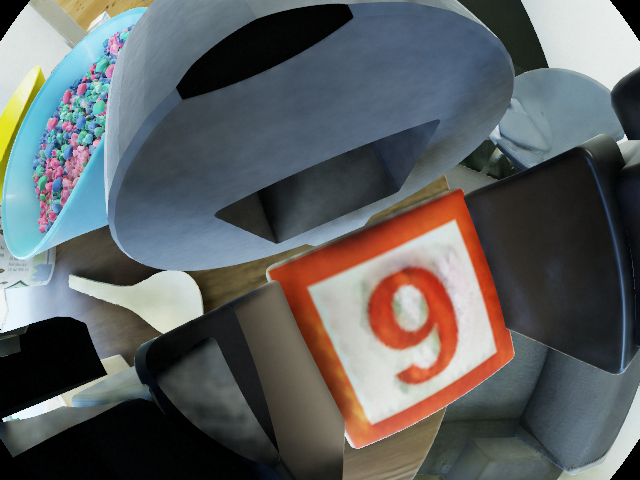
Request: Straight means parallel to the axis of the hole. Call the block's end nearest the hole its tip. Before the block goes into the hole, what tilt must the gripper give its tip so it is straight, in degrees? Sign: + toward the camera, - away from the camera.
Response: -6°
